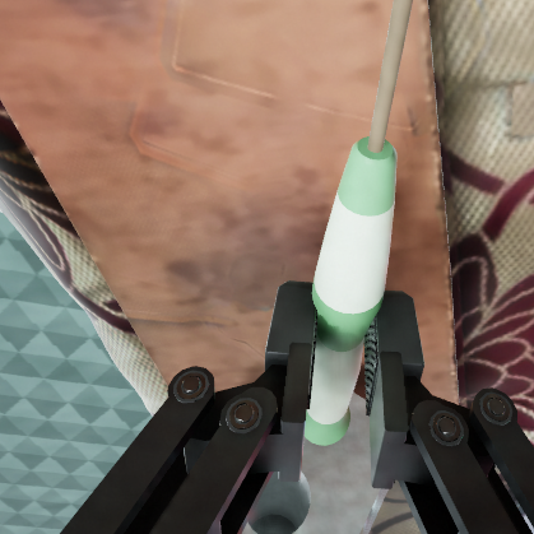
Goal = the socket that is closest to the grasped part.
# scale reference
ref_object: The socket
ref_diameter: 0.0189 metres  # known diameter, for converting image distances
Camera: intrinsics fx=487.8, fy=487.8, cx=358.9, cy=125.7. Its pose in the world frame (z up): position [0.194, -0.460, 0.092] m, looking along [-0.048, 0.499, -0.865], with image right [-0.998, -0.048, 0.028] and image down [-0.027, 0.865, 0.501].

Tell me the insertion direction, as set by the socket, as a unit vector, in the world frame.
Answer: [0.10, 1.00, 0.00]
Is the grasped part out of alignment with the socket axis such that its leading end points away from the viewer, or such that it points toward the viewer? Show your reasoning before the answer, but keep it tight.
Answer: Leading end at [323, 418]
50 mm back along its center line: [340, 327]
If it were straight, that would be at [346, 298]
The difference has a component of 27.7 px toward the viewer
At about 3.61 px/mm, that's 27.7 / 3.61 = 7.7 mm
Its rear end leans asin(7.7 / 50) = 9° that way, so its leading end points away from the viewer
Final answer: away
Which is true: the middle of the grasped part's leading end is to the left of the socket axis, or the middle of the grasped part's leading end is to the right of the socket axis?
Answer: right
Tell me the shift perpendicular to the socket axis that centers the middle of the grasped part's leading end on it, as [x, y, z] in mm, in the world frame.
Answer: [10.5, -1.0, 11.0]
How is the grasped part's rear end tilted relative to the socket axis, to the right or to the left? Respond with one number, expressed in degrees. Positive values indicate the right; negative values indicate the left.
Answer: -1
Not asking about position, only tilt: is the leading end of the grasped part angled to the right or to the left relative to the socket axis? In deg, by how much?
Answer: 1° right
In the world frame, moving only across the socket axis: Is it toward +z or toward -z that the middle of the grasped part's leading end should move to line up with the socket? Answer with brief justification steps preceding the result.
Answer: Move to the right ≈ -9.4 mm, along [-0.99, 0.10, 0.10]
Move away from the viewer ≈ -12.0 mm, along [-0.10, 0.01, -1.00]
z: -9.4 × 0.1 + -12.0 × -1.0 = 11.1 mm
Final answer: +z
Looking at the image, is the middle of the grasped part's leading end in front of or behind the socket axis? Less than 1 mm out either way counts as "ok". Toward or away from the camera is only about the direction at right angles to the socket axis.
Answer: behind
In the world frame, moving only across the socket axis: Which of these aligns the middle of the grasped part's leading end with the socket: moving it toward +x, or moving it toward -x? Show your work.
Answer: Move to the right ≈ -9.4 mm, along [-0.99, 0.10, 0.10]
Move away from the viewer ≈ -12.0 mm, along [-0.10, 0.01, -1.00]
x: -9.4 × -0.99 + -12.0 × -0.1 = 10.5 mm
Final answer: +x
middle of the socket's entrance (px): [277, 498]
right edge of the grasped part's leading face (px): [348, 422]
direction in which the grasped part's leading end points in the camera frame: [-0.12, 0.77, 0.62]
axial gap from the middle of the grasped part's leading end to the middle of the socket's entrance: 21.7 mm
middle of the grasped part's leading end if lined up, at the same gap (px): [282, 458]
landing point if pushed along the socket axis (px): [316, 458]
